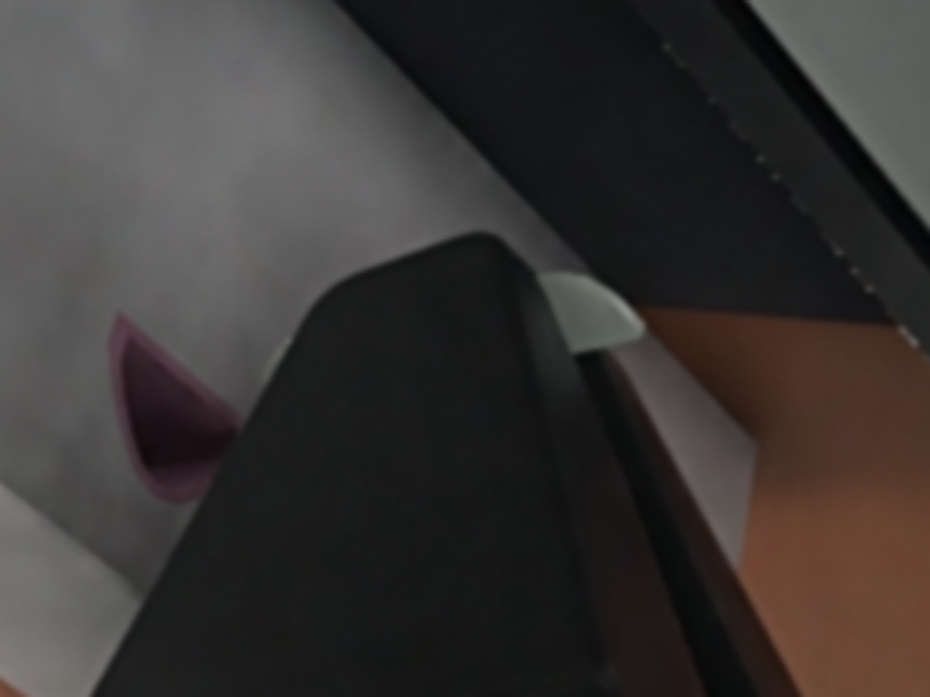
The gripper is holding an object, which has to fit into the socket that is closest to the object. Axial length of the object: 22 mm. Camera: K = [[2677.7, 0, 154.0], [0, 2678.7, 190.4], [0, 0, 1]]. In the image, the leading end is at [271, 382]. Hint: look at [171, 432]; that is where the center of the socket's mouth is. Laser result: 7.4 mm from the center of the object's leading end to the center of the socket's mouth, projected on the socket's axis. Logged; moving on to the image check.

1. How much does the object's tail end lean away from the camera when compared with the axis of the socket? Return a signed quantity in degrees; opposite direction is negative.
0.0
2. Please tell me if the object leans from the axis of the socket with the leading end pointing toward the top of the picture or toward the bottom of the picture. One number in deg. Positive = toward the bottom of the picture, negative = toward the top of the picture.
0.7
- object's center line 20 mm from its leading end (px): [598, 320]
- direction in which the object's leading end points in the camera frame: [-0.76, 0.19, 0.62]
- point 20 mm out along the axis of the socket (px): [478, 383]
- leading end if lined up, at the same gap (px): [277, 415]
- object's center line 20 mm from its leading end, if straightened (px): [599, 326]
